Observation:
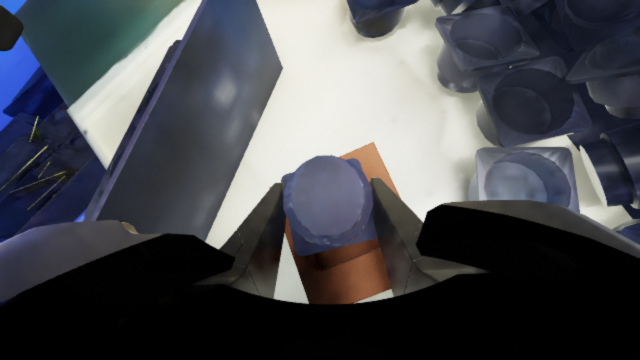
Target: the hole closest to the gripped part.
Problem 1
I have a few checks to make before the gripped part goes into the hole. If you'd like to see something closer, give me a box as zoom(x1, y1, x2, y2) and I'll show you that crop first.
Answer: zoom(230, 100, 440, 310)
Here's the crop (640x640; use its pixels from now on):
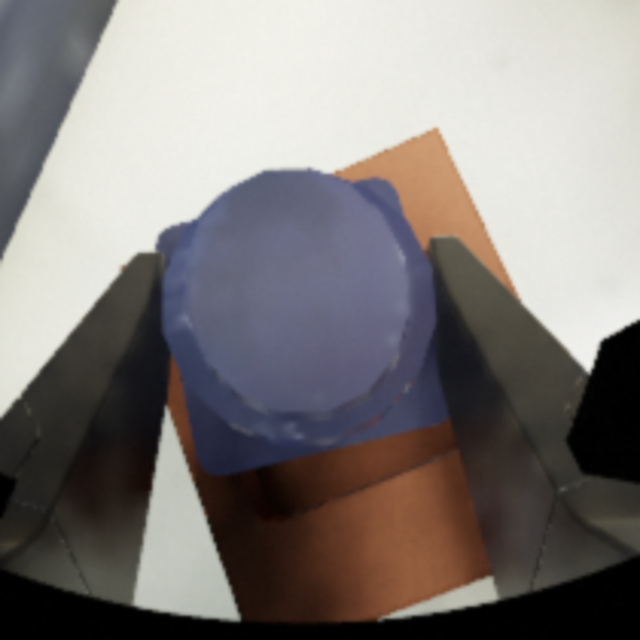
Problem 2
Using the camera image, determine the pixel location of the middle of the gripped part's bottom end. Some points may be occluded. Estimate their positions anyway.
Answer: [300, 322]
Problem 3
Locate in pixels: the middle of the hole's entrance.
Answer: [330, 360]
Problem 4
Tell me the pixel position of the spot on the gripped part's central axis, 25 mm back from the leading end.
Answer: [296, 291]
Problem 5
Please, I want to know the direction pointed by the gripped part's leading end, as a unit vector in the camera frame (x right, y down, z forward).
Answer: [0.06, 0.26, 0.96]
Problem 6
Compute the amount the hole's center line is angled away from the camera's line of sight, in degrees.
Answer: 7.8°
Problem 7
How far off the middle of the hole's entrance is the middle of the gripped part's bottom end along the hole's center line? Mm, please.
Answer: Can't tell exactly from nearly end-on: probably 1 to 17 mm. A look from the side would settle it.
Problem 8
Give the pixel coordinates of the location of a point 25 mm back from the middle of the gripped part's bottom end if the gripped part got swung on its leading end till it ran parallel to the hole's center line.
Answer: [273, 302]
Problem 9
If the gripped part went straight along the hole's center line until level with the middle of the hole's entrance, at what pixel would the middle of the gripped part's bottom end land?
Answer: [306, 326]
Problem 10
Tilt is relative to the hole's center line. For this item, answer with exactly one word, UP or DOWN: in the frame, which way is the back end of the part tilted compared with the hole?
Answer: UP
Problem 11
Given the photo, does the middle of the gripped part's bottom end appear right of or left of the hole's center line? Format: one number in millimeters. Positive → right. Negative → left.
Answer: -4.3
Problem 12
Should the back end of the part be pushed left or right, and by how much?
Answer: Left, 7.4°
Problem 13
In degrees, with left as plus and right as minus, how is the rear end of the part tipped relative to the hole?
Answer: -7.4°
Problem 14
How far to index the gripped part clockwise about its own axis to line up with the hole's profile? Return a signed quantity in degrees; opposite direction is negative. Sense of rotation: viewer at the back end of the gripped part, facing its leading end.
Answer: -8.1
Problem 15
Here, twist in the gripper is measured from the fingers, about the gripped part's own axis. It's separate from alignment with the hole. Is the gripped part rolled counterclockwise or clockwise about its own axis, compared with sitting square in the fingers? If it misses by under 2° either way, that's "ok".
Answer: counterclockwise
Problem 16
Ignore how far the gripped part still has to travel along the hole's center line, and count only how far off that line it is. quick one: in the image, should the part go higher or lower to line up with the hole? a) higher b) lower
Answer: b
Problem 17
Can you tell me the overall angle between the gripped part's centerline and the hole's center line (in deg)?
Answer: 8.1°
